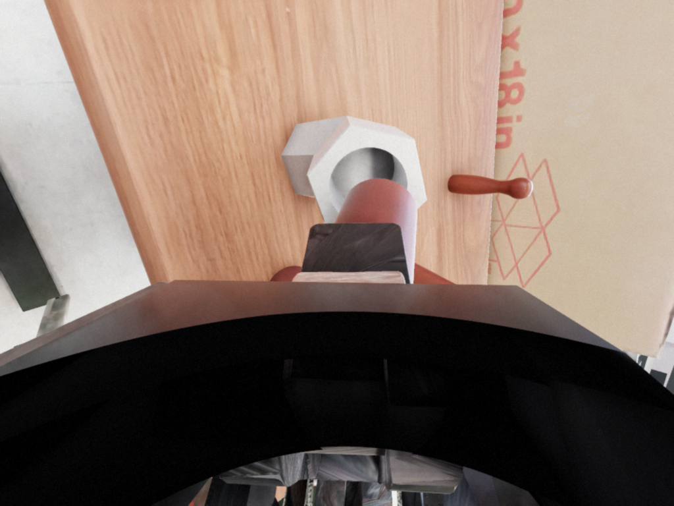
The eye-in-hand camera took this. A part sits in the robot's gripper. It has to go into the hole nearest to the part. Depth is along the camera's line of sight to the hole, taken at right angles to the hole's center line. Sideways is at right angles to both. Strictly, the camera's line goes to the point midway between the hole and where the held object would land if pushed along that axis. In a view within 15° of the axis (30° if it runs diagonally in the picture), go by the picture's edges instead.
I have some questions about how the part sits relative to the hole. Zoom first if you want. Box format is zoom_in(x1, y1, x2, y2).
zoom_in(260, 110, 460, 310)
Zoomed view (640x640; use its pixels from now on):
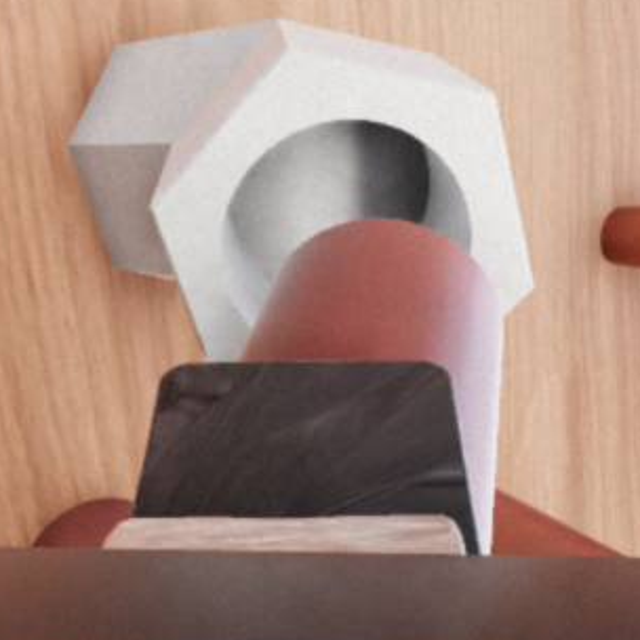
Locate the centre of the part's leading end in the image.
(381, 327)
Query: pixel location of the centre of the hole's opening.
(345, 249)
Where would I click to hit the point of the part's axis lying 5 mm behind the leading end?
(375, 350)
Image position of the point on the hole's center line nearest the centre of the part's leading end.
(361, 299)
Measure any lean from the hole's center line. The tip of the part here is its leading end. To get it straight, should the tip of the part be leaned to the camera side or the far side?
Lean it 6° to the far side.
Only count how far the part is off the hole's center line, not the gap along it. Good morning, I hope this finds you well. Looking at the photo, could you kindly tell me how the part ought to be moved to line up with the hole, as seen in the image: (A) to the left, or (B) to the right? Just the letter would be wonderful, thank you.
A
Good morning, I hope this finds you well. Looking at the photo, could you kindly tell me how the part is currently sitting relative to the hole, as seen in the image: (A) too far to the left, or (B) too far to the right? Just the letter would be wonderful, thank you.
B
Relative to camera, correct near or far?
Near
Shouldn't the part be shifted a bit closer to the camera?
Yes
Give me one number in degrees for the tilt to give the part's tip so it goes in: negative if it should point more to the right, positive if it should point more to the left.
+16°
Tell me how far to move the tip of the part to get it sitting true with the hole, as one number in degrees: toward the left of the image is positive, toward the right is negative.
16°
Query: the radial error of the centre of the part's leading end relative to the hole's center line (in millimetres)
4.1
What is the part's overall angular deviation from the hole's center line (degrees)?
17
